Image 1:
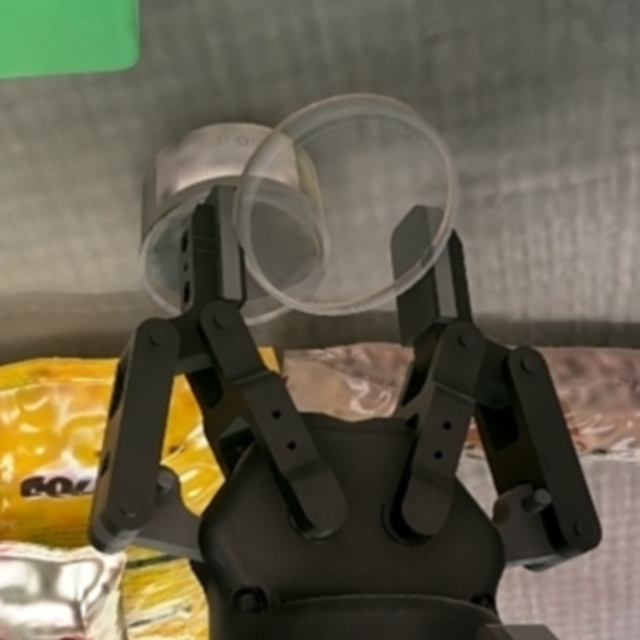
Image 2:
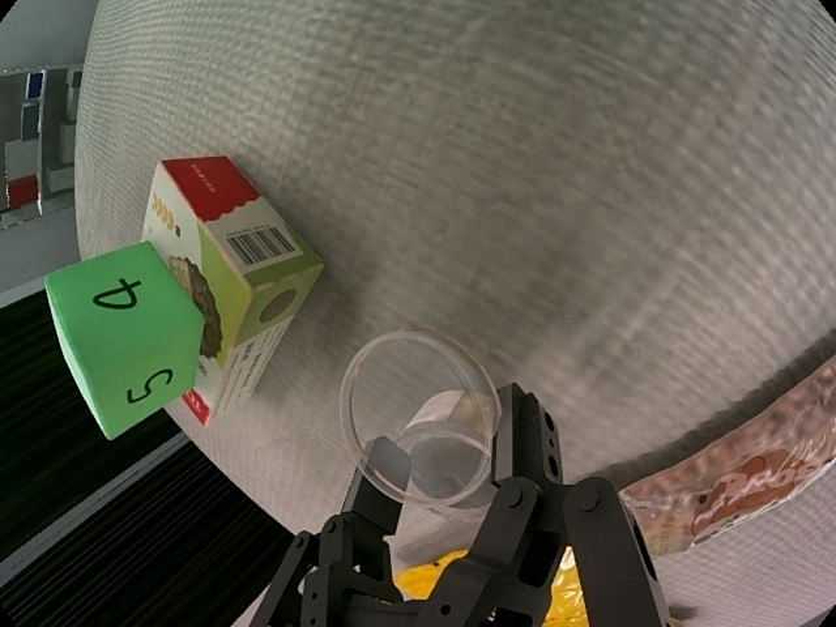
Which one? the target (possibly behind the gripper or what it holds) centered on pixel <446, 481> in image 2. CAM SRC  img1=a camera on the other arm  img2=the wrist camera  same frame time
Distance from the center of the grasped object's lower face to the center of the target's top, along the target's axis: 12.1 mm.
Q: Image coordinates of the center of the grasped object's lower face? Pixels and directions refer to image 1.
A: [342, 205]

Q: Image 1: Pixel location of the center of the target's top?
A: [234, 263]

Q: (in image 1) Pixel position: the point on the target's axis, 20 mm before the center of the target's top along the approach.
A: [238, 311]

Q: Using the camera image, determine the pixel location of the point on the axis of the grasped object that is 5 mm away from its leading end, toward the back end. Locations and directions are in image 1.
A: [348, 211]

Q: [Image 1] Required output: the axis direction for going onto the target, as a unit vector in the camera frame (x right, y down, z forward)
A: [0.01, -0.79, 0.62]

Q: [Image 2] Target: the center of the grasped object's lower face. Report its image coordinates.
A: [416, 419]

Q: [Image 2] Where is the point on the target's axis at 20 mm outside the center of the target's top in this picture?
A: [428, 515]

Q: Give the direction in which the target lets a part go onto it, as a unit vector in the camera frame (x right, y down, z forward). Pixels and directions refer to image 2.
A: [0.42, -0.35, 0.84]

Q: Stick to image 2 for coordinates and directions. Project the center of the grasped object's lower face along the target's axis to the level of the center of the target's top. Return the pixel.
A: [430, 400]

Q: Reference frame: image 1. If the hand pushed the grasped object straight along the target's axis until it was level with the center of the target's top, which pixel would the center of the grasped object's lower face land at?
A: [337, 176]

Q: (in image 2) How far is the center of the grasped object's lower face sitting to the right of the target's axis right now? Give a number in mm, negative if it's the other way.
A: -22.4

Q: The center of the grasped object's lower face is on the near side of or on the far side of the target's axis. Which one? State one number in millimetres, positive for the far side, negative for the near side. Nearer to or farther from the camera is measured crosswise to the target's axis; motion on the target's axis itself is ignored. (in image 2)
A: -37.7

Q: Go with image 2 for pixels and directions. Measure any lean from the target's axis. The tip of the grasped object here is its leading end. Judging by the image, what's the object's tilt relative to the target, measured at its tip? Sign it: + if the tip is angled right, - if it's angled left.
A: 16.0°

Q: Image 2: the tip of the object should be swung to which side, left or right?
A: left

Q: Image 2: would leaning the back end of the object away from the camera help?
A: yes

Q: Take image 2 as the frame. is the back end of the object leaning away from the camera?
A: no

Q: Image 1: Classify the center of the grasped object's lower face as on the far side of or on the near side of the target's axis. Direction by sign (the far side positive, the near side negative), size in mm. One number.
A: -28.8

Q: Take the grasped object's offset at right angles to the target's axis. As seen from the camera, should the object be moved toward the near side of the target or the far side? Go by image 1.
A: far
